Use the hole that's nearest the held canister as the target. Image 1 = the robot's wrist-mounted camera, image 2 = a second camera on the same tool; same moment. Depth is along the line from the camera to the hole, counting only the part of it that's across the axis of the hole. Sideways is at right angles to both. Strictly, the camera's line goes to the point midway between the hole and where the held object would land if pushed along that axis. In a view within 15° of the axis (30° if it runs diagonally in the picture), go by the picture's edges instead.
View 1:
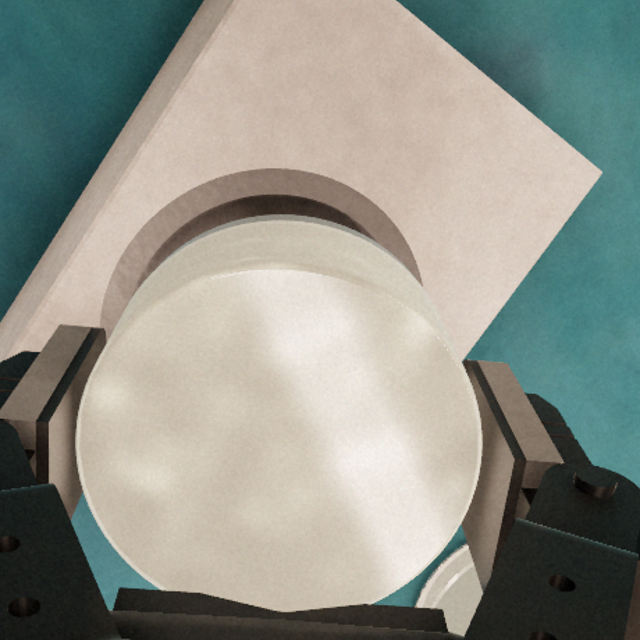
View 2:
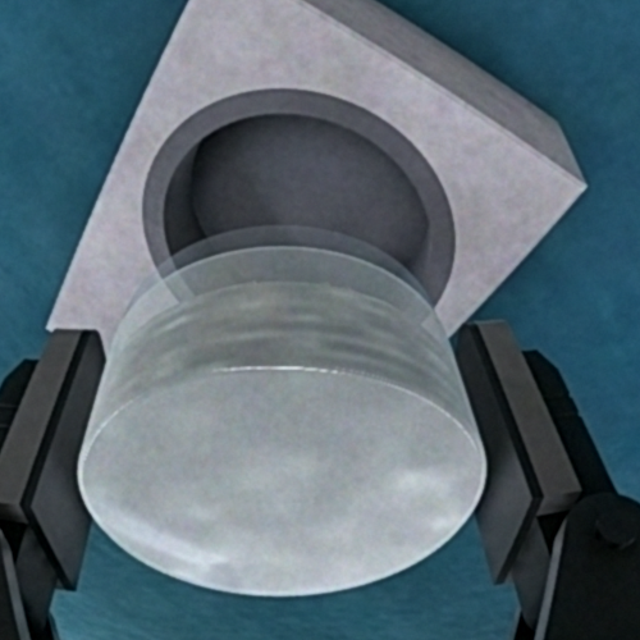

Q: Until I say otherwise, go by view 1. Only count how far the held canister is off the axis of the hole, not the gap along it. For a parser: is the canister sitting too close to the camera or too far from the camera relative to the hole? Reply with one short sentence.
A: It is too close to the camera.
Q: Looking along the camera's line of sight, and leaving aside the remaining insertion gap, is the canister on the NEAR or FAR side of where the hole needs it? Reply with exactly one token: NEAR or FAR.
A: NEAR
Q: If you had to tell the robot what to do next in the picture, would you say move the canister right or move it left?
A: I'd say move it right.
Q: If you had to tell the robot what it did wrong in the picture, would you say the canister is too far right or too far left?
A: I'd say it's too far left.
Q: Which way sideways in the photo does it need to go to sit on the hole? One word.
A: right
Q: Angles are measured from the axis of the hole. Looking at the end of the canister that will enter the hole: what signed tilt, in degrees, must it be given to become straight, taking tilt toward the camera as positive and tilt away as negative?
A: 7.0°
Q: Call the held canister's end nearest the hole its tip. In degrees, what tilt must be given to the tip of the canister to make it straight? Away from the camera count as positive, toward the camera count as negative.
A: -7.0°
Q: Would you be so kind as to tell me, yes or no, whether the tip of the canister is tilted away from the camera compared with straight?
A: Yes
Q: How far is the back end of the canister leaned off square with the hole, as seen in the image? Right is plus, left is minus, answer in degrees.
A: -11.0°
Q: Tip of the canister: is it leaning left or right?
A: Right.
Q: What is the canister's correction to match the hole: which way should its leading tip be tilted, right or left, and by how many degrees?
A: Left, 11.0 degrees
